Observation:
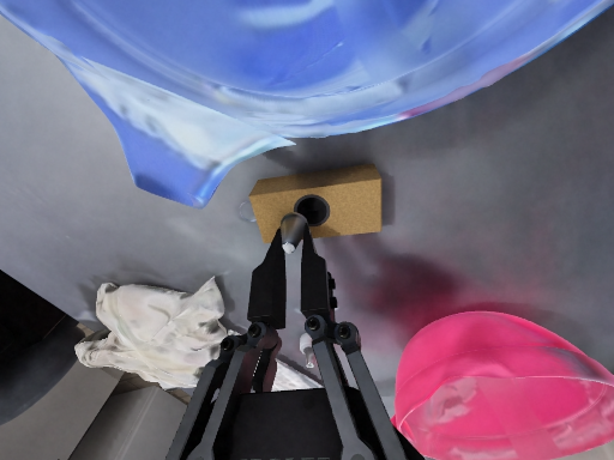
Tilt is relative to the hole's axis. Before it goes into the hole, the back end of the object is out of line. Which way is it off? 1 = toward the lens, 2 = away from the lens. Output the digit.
1
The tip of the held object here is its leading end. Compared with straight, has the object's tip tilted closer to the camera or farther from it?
Farther from the camera.
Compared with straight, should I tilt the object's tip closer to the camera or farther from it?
Closer to the camera.
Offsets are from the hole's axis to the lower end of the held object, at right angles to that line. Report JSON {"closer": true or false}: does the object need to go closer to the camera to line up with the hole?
{"closer": true}
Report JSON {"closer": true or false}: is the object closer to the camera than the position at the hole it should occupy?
{"closer": false}
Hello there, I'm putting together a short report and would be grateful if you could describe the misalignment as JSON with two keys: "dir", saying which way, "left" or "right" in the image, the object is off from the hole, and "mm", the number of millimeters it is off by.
{"dir": "left", "mm": 10.0}
